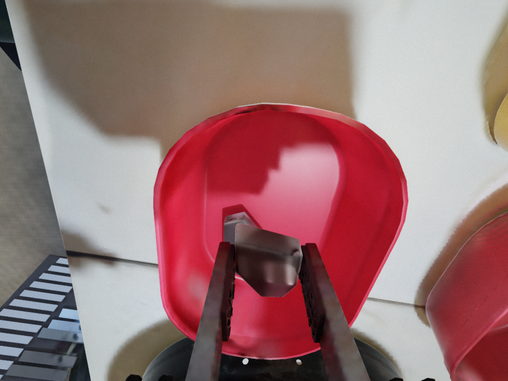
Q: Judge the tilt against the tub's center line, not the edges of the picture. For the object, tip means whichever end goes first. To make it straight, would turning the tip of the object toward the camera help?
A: No

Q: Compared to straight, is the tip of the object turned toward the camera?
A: Yes

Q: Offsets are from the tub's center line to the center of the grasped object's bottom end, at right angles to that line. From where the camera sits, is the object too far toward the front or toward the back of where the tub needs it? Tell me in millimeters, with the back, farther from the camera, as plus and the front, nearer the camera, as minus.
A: -22.9 mm

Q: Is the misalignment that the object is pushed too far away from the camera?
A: No

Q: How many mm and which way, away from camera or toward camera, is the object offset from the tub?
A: 22.9 mm toward the camera.
